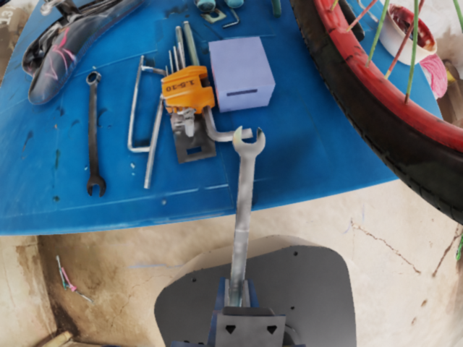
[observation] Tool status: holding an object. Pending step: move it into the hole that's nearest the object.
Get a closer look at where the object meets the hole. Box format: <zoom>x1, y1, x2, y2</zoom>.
<zoom>150, 30, 340, 220</zoom>
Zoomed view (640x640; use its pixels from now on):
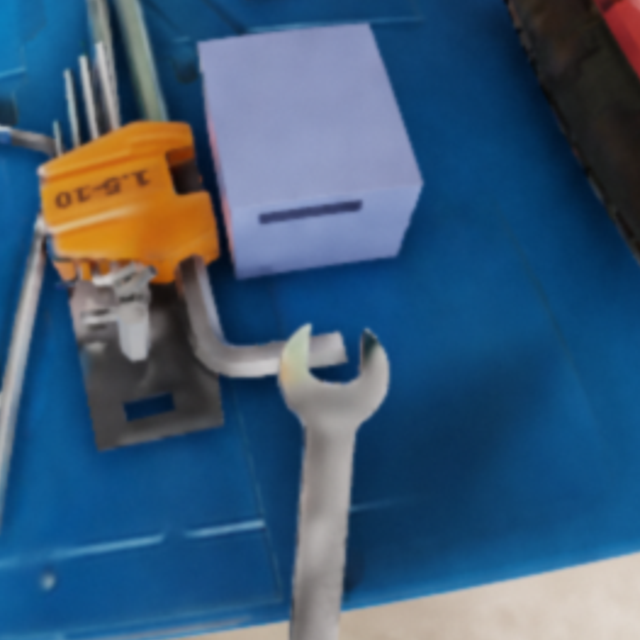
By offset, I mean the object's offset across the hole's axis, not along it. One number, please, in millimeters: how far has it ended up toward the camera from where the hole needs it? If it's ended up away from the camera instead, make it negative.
+2 mm
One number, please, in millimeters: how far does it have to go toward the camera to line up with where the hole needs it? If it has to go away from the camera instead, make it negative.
-2 mm
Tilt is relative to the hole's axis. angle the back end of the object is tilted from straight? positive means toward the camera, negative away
-2.7°
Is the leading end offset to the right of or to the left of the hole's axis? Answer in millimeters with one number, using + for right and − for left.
0
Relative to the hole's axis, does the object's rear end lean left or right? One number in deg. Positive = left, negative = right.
+15.7
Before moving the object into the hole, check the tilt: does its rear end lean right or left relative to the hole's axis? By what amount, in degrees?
15.7 degrees left
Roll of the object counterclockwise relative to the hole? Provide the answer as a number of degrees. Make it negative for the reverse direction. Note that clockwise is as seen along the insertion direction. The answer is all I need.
-1.0
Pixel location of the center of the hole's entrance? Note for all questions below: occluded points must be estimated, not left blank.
[310, 211]
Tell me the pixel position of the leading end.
[336, 327]
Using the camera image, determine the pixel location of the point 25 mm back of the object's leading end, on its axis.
[330, 423]
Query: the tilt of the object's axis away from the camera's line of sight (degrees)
73.2
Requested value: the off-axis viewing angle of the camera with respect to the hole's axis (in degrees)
60.7
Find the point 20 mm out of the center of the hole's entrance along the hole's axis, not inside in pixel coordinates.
[325, 275]
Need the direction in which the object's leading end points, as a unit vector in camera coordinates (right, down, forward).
[0.08, -0.99, 0.08]
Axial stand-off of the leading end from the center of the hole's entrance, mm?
36 mm
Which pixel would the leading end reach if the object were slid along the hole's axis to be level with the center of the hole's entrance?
[308, 208]
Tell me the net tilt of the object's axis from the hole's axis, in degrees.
15.9
